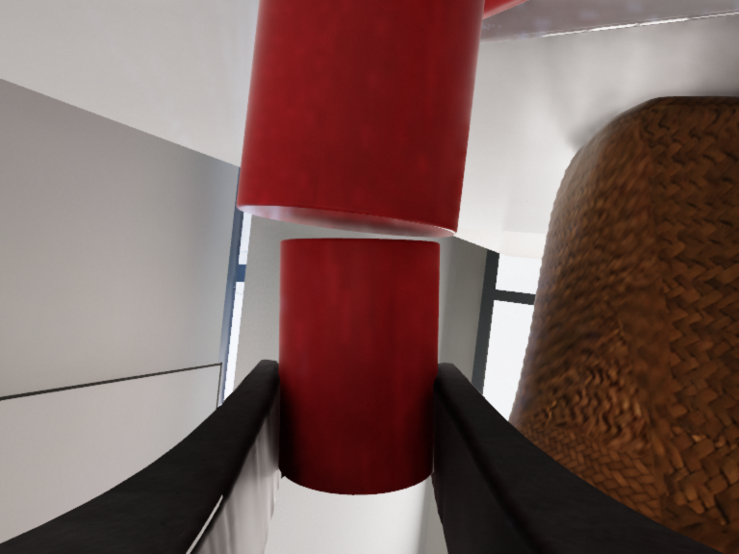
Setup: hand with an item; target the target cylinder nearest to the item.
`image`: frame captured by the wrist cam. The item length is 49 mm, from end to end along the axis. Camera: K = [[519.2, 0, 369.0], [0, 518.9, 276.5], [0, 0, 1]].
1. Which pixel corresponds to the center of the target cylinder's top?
x=347, y=223

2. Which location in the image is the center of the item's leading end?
x=360, y=241

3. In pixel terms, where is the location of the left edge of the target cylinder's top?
x=237, y=210

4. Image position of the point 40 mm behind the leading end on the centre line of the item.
x=357, y=421

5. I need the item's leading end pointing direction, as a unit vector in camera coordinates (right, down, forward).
[0.02, -1.00, -0.03]

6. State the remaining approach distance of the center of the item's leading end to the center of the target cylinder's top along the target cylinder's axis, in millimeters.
3.1 mm

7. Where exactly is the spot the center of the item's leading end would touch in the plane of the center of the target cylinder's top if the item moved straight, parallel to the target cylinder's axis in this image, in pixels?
x=361, y=227

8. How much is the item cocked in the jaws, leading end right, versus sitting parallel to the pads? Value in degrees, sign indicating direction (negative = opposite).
0

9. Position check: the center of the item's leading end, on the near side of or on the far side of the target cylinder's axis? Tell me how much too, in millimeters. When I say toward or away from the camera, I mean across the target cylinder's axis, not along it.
Unclear from this view: somewhere between 5.0 mm to the far side and 15.0 mm to the far side. I'd look again from closer, or from another side.

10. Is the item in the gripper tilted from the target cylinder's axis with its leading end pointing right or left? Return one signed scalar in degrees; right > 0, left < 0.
-6

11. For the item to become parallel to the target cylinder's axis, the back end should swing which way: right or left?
Left

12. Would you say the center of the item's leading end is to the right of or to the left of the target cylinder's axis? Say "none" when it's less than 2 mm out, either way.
Right

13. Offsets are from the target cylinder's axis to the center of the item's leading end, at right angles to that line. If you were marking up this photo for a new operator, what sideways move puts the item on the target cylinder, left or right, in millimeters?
Left, 3.1 mm
